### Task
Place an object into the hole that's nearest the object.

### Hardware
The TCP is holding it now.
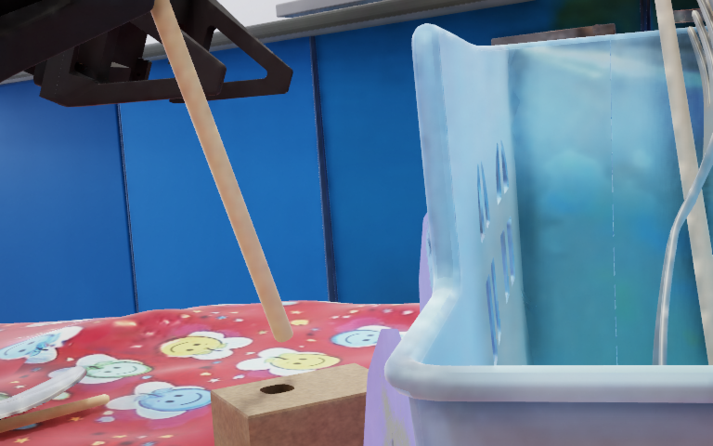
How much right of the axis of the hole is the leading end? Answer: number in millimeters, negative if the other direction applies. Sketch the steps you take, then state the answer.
Leading end at (284, 337), hole at (277, 388)
Gap along the axis ≈ 11.4 mm
Pushed straight in, it lands at (288, 381)
Its miss has a component of 11.4 px right
Scale that way ≈ 3.97 px/mm
Offset = 11.4 / 3.97 = 2.9 mm
So: +2.9

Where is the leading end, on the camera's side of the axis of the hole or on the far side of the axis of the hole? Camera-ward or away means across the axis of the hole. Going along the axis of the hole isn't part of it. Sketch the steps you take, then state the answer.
Leading end at (284, 337), hole at (277, 388)
Gap along the axis ≈ 11.4 mm
Pushed straight in, it lands at (288, 381)
Its miss has a component of 6.4 px away from the camera
Scale that way ≈ 1.03 px/mm
Offset = 6.4 / 1.03 = 6.2 mm
So: far side

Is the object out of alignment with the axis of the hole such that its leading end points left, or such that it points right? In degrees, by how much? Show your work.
Leading end at (284, 337)
50 mm back along its center line: (218, 162)
If it were straight, that would be at (269, 141)
The difference has a component of 51.0 px left
At about 4.16 px/mm, that's 51.0 / 4.16 = 12.3 mm
Its top leans asin(12.3 / 50) = 14° that way, so its leading end points right
So: 14 degrees right

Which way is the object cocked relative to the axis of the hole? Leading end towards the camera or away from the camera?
away
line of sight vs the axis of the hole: 75 degrees
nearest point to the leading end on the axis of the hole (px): (273, 344)
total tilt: 23 degrees
